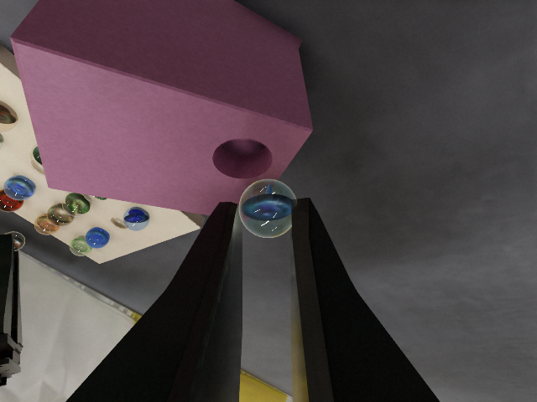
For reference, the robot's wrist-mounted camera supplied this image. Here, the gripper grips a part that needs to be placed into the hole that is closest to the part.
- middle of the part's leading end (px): [266, 184]
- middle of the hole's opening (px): [242, 160]
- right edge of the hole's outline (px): [272, 159]
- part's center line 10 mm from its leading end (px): [269, 219]
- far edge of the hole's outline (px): [244, 178]
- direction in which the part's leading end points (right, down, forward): [-0.06, -0.85, 0.53]
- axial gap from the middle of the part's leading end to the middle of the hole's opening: 4.4 mm
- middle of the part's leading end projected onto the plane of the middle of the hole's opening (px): [266, 170]
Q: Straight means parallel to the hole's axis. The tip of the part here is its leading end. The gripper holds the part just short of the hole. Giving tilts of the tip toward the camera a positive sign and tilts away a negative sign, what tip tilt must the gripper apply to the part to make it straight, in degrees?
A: -2°
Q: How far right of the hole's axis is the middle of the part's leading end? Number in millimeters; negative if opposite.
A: +5.7
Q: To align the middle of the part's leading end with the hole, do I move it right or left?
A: left
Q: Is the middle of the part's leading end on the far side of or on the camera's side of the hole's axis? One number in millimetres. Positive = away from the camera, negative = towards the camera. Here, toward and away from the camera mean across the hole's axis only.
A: +4.2
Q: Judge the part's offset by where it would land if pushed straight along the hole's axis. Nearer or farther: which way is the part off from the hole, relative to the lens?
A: Farther
